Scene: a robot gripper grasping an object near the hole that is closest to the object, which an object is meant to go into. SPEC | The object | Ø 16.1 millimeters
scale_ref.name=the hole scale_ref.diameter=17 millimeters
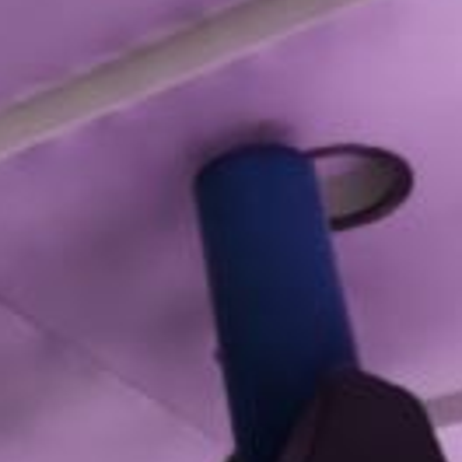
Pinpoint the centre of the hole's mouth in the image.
(332, 191)
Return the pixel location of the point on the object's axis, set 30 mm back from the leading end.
(295, 389)
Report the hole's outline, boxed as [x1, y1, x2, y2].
[270, 154, 395, 224]
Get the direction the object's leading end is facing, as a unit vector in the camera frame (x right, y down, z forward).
[-0.11, -0.83, 0.54]
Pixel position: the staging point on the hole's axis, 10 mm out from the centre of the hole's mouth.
(343, 253)
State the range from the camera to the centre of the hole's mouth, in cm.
17.8 cm
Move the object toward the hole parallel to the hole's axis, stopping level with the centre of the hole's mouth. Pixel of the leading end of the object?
(249, 148)
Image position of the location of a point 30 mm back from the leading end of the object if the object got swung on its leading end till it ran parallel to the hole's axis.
(281, 392)
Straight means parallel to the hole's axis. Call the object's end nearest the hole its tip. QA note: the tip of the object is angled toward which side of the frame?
Left
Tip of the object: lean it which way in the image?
Right
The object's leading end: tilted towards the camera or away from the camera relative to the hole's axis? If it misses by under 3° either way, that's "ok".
ok
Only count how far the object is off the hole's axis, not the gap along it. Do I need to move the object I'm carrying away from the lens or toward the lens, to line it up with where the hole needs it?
I need to move it away from the lens.
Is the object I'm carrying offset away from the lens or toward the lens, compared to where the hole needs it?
It's offset toward the lens.
